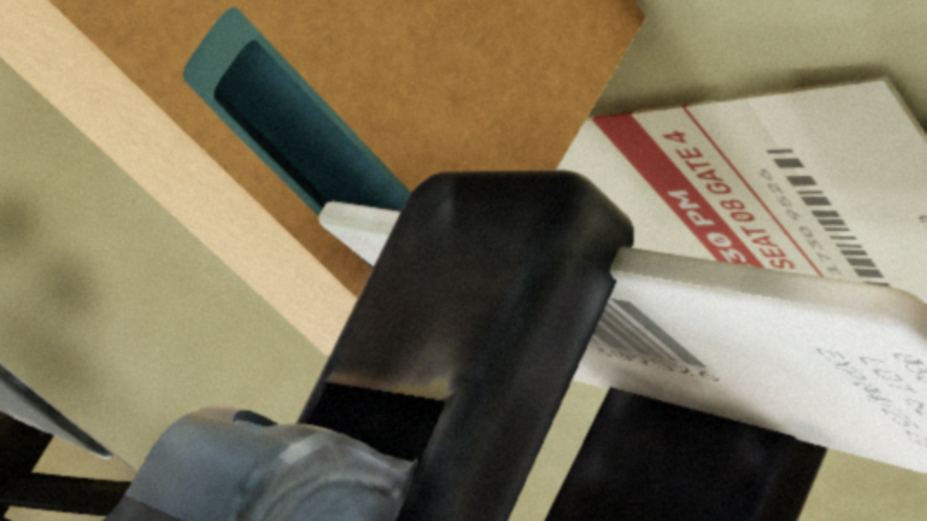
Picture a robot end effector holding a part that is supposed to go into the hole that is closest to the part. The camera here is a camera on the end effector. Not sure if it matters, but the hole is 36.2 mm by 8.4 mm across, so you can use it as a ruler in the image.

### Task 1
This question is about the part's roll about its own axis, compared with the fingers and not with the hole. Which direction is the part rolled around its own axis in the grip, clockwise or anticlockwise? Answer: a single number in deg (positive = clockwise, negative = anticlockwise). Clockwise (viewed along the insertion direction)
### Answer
-1
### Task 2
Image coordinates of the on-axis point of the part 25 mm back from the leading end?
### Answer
[572, 319]
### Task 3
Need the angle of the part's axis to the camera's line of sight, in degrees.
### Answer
39°
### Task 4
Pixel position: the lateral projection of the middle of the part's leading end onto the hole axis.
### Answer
[368, 174]
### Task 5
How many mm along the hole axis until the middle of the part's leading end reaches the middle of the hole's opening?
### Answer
6 mm
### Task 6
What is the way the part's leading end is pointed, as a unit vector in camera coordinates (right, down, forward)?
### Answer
[-0.52, -0.09, 0.85]
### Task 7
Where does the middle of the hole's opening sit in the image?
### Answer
[336, 173]
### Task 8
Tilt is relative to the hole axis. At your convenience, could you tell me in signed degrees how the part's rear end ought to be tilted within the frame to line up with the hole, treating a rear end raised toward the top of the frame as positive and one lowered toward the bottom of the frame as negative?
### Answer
+3°
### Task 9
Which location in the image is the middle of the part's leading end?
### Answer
[408, 282]
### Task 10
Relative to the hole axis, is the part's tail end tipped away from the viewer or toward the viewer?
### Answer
toward
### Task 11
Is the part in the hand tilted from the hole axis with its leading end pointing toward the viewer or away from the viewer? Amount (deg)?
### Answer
away, 2°
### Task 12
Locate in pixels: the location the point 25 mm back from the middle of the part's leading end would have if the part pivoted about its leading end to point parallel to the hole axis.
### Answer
[579, 303]
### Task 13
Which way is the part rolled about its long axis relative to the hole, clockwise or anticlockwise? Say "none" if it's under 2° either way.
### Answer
anticlockwise
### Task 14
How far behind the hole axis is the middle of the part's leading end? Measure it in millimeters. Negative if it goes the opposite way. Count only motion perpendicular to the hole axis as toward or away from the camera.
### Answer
7
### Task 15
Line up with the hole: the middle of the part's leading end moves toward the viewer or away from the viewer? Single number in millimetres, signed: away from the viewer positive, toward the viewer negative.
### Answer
-7
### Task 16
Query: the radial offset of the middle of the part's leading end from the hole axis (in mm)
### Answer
13 mm
